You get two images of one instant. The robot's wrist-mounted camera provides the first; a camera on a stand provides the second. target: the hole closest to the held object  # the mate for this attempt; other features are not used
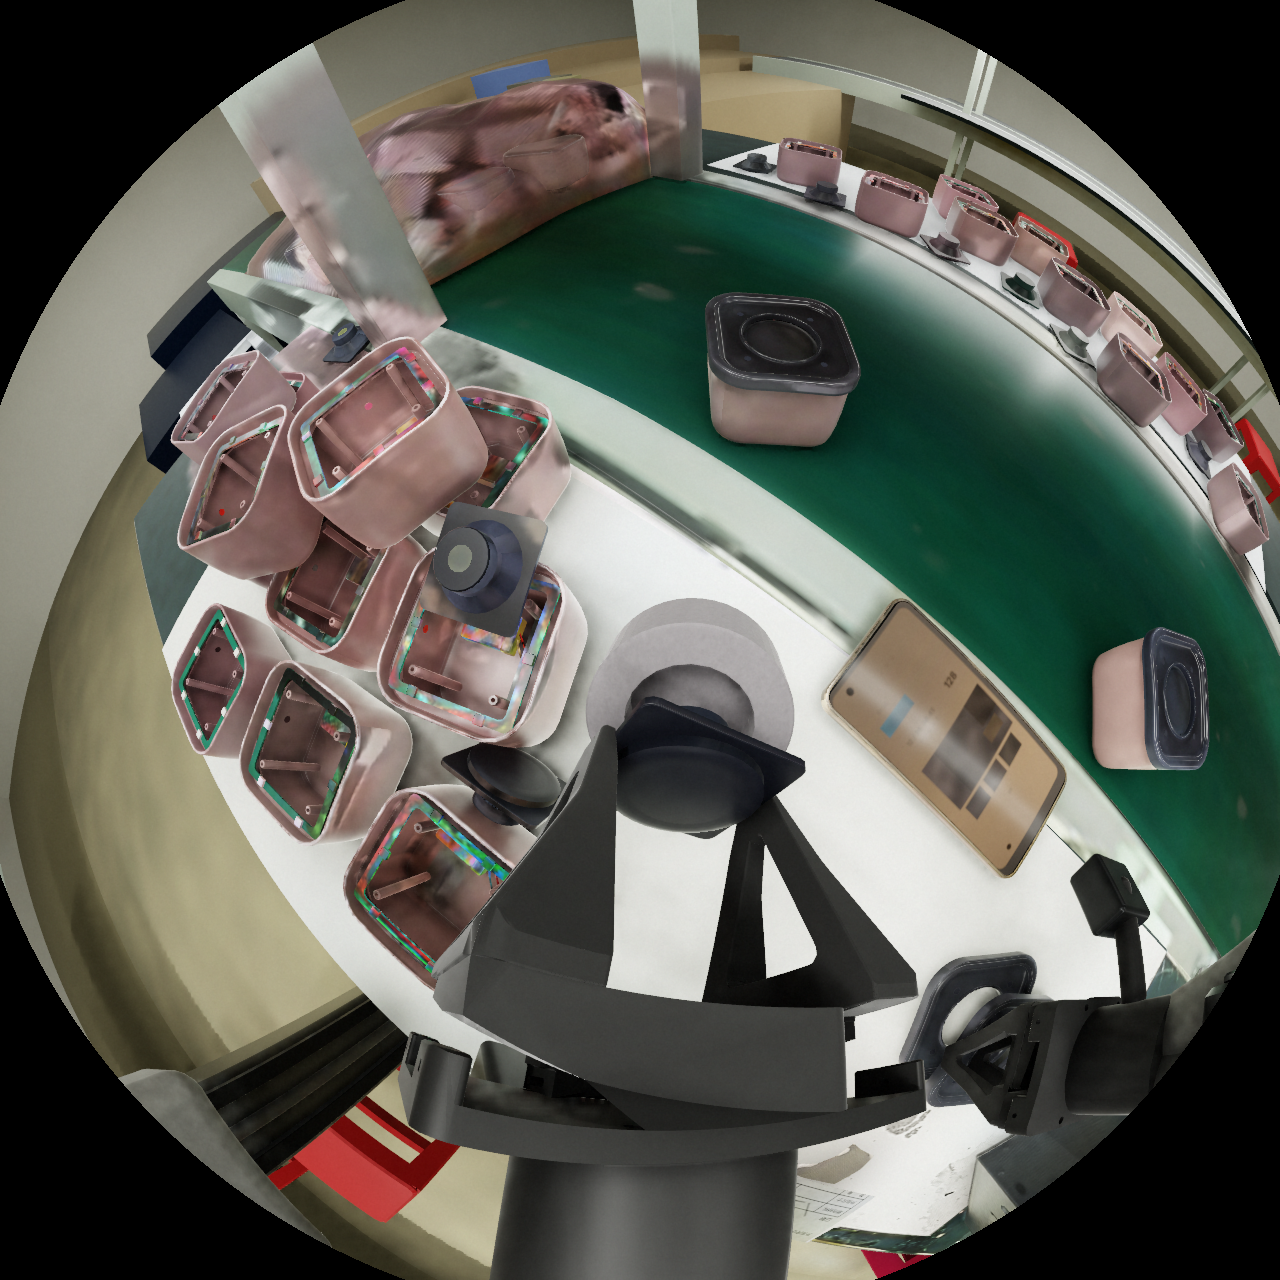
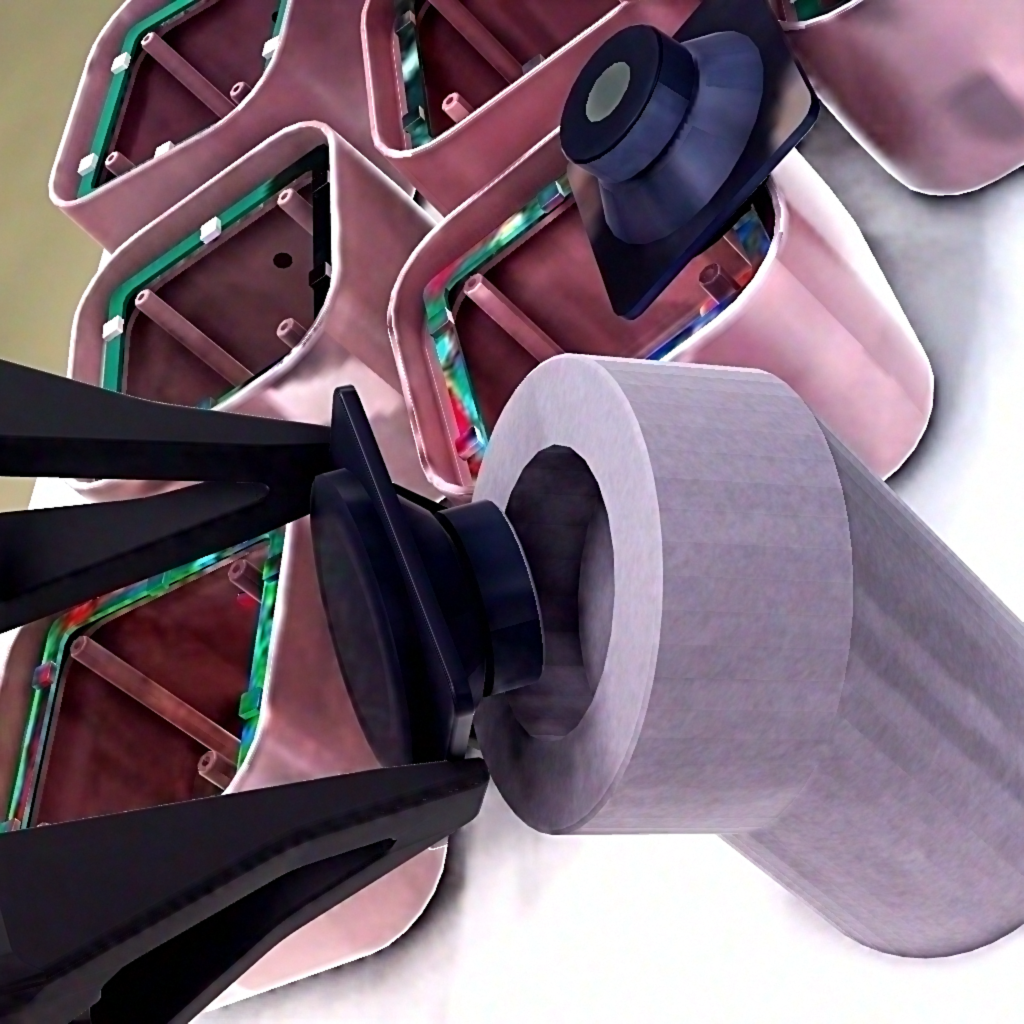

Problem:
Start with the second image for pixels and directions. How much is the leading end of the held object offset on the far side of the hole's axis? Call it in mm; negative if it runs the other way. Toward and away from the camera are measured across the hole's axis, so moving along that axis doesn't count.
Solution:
0.3
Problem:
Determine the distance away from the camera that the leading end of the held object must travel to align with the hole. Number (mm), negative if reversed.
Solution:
-0.3
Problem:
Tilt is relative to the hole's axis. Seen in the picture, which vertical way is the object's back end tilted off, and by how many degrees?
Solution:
Down, 16.9°
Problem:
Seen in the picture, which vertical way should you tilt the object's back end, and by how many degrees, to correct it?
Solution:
Up, 16.9°
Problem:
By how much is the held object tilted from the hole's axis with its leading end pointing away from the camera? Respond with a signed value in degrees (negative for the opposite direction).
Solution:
-8.5
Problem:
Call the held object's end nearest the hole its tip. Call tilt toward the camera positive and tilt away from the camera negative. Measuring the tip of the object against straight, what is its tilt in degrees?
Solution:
+8.5°
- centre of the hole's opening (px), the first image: (689, 724)
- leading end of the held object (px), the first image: (687, 733)
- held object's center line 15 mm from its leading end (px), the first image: (684, 771)
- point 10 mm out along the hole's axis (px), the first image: (687, 740)
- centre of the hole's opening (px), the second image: (549, 592)
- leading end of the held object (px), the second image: (512, 590)
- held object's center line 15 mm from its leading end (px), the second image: (416, 616)
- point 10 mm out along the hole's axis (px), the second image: (487, 590)
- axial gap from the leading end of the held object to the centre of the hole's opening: 5.8 mm
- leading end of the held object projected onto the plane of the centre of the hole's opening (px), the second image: (548, 591)
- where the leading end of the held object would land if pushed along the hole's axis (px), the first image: (688, 724)
